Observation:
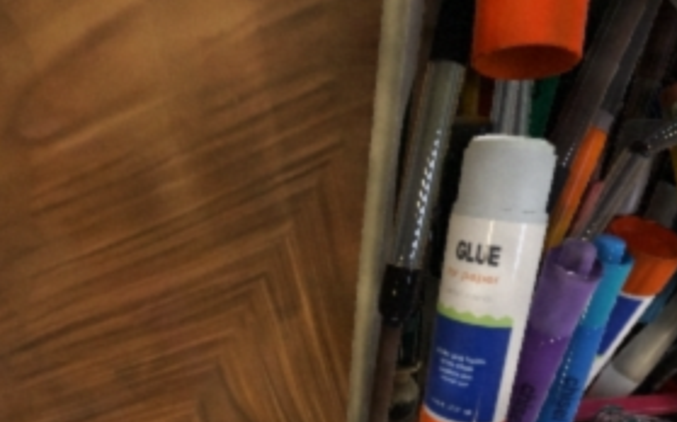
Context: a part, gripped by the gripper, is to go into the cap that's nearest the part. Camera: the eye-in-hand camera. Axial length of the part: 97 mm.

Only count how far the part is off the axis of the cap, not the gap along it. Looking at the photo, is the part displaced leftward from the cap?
Yes
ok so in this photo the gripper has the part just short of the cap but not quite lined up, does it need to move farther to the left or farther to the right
farther to the right
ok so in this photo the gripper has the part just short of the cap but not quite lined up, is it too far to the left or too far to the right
too far to the left
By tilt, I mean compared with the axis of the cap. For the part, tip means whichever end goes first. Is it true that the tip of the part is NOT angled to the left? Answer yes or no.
yes
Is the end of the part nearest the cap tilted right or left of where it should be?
right
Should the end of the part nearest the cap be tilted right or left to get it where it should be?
left
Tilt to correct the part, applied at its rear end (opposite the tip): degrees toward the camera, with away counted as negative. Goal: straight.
4°
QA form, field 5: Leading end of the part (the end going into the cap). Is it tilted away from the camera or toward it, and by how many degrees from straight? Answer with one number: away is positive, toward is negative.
-4°
